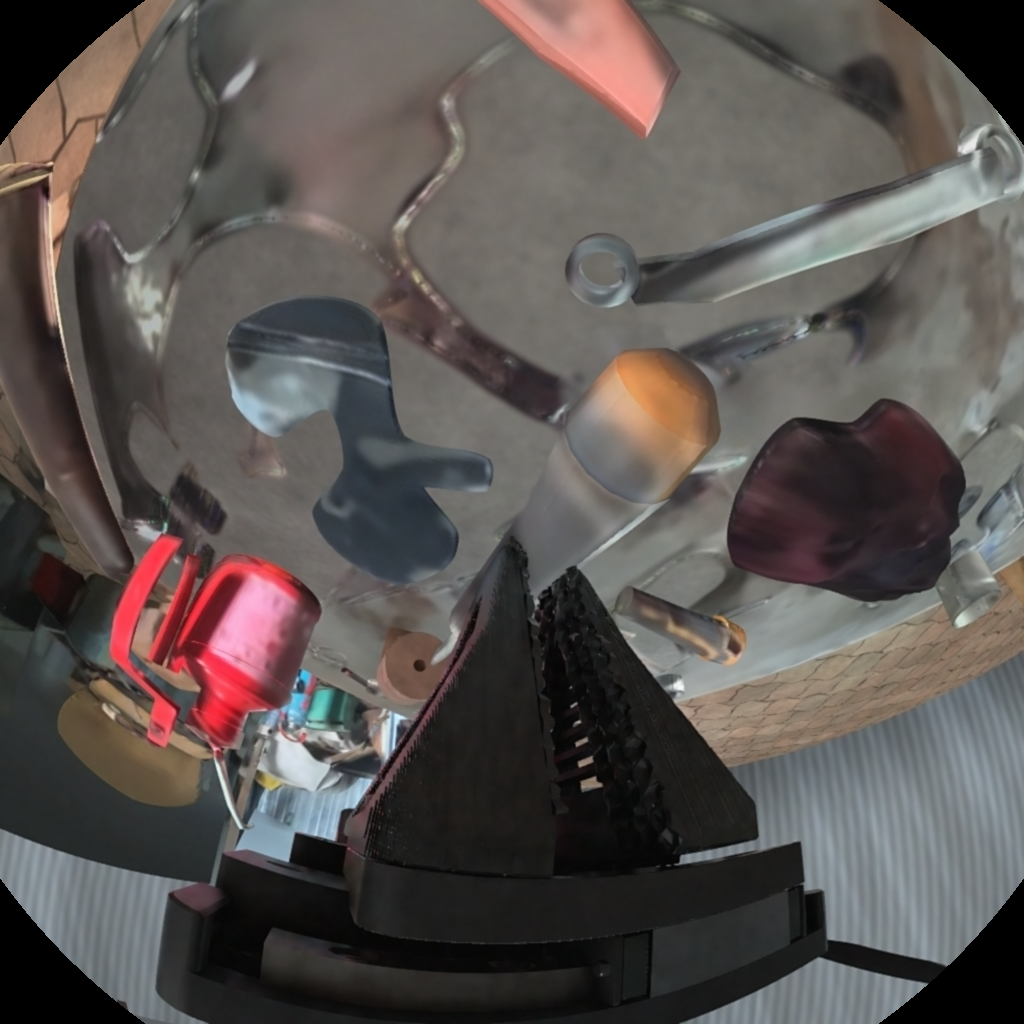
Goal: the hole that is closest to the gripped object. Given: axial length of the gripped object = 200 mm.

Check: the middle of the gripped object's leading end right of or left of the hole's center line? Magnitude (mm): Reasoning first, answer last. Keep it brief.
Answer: Leading end at (432, 663), hole at (419, 665)
Gap along the axis ≈ 19.1 mm
Pushed straight in, it lands at (426, 667)
Its miss has a component of 6.5 px right
Scale that way ≈ 1.7 px/mm
Offset = 6.5 / 1.7 = 3.8 mm
Answer: 3.8 mm right
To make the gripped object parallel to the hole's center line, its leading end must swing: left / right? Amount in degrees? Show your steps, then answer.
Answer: Leading end at (432, 663)
50 mm back along its center line: (457, 638)
If it were straight, that would be at (455, 646)
The difference has a component of 1.1 px right
At about 2.23 px/mm, that's 1.1 / 2.23 = 0.5 mm
Its back end leans asin(0.5 / 50) = 1° that way, so its leading end points left
Answer: 1° right
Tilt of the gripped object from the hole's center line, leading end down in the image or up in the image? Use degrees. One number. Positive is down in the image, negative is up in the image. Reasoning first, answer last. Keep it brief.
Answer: Leading end at (432, 663)
50 mm back along its center line: (457, 638)
If it were straight, that would be at (455, 646)
The difference has a component of 8.9 px up in the image
At about 2.21 px/mm, that's 8.9 / 2.21 = 4.0 mm
Its back end leans asin(4.0 / 50) = 5° that way, so its leading end points down in the image
Answer: +5
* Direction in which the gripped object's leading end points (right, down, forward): [-0.37, 0.52, 0.76]
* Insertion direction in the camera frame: [-0.37, 0.46, 0.81]
